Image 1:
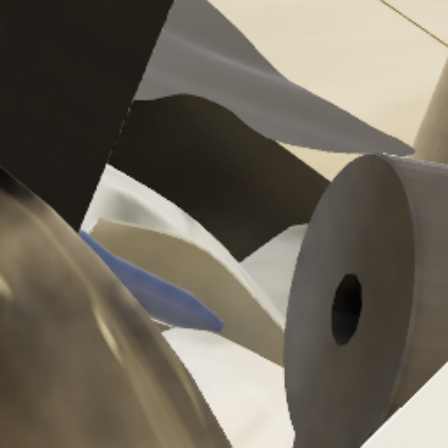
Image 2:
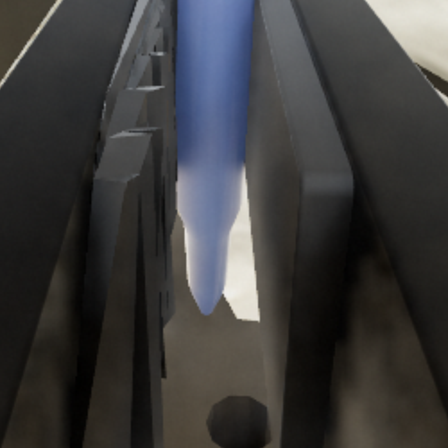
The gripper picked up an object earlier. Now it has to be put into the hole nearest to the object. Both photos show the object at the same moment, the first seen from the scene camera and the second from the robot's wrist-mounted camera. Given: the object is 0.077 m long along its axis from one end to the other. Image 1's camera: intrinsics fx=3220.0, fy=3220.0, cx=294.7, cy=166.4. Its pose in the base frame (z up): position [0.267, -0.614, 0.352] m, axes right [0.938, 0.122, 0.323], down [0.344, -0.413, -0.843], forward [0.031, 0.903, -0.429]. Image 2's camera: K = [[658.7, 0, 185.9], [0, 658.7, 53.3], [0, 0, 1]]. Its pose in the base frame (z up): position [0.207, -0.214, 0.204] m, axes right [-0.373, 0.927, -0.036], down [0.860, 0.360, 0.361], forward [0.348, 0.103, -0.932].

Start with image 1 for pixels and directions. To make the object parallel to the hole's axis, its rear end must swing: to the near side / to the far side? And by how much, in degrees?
7.2° to the far side
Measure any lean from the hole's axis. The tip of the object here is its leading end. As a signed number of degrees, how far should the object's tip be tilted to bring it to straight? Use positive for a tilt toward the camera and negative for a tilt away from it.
+7.2°
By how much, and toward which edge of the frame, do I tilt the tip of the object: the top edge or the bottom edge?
13.1° toward the top edge
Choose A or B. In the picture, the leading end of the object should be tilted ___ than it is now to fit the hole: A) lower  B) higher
B
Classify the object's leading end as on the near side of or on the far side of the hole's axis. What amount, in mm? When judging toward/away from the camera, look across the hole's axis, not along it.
4 mm to the near side
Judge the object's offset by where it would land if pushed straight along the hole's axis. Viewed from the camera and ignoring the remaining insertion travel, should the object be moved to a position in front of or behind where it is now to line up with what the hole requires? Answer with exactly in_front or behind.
behind
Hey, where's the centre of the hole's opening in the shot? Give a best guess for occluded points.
(346, 309)
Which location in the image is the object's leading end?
(220, 326)
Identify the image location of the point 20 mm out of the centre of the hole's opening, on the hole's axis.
(227, 290)
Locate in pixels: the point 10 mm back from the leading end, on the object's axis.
(165, 303)
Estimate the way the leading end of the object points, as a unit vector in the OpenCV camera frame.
[0.80, 0.38, 0.46]
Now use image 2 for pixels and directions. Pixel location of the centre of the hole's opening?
(240, 423)
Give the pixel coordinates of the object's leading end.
(206, 309)
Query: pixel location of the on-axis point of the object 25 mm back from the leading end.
(208, 207)
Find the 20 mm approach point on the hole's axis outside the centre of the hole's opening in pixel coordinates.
(243, 332)
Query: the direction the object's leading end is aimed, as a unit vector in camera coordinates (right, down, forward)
[0.01, 0.81, 0.59]
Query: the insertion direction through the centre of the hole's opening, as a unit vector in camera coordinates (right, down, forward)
[0.01, 0.93, 0.36]
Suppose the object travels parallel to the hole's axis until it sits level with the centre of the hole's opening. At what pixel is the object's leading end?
(206, 407)
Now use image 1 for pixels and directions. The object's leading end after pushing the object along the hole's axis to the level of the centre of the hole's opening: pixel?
(349, 346)
